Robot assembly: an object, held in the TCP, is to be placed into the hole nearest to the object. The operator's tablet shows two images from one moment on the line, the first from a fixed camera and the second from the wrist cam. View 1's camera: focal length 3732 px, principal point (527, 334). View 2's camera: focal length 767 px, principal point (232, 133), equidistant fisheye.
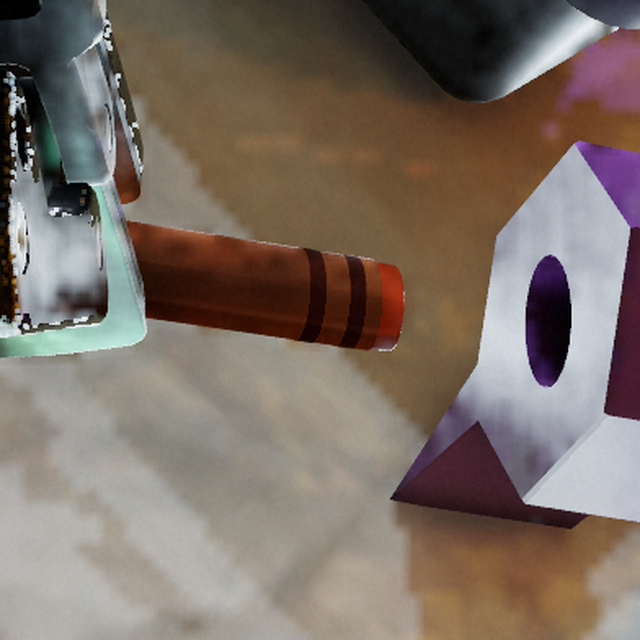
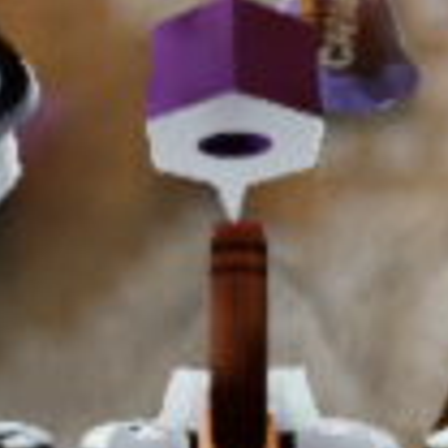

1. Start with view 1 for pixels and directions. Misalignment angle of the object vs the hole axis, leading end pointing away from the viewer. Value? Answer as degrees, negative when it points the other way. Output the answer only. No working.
-4

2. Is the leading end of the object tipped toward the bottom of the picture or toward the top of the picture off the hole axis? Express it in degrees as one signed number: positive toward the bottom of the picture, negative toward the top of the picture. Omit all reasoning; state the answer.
-1

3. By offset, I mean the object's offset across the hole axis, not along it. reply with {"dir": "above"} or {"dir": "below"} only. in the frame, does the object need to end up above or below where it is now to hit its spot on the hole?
{"dir": "above"}

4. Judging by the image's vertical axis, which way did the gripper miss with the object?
Down

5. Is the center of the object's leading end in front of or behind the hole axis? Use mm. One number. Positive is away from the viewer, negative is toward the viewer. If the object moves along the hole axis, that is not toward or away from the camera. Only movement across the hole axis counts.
+2

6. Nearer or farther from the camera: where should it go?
nearer
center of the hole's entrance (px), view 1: (547, 320)
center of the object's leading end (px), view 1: (395, 308)
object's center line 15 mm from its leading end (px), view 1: (275, 290)
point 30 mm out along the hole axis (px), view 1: (318, 279)
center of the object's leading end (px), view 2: (238, 225)
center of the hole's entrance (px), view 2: (234, 145)
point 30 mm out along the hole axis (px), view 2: (237, 268)
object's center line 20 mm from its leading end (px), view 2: (238, 314)
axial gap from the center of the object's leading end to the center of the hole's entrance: 19 mm
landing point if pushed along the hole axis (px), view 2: (236, 151)
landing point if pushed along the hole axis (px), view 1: (538, 334)

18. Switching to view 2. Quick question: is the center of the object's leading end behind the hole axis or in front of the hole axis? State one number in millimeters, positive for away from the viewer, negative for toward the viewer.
+3

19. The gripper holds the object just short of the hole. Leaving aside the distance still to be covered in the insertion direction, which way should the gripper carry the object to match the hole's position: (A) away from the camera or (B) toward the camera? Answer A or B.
B
